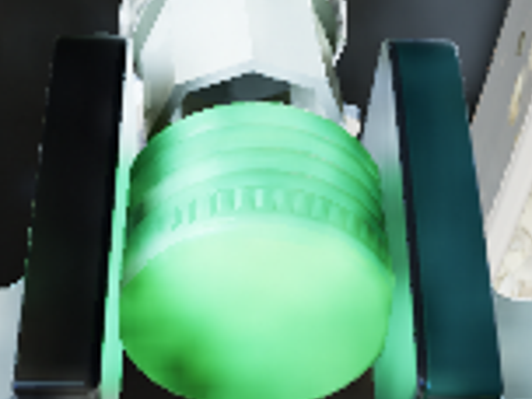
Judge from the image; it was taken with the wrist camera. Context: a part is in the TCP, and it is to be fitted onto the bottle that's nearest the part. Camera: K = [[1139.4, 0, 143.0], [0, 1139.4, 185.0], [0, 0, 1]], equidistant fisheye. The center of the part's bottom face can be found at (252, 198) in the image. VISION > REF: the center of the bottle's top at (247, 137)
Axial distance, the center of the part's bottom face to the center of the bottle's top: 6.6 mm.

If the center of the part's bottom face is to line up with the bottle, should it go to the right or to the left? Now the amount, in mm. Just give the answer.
right, 0.3 mm

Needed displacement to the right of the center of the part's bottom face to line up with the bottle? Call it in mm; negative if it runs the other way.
0.3

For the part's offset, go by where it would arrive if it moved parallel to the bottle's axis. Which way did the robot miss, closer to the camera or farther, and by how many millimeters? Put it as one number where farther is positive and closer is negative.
+1.8 mm

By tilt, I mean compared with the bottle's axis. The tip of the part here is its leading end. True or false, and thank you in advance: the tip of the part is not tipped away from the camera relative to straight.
False

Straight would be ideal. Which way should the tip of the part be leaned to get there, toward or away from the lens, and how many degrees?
Toward the lens, 6.7°
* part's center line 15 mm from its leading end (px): (256, 310)
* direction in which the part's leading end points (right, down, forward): [0.04, -0.65, 0.76]
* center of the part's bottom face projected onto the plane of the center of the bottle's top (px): (246, 150)
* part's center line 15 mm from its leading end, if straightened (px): (266, 322)
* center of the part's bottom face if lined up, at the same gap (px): (253, 185)
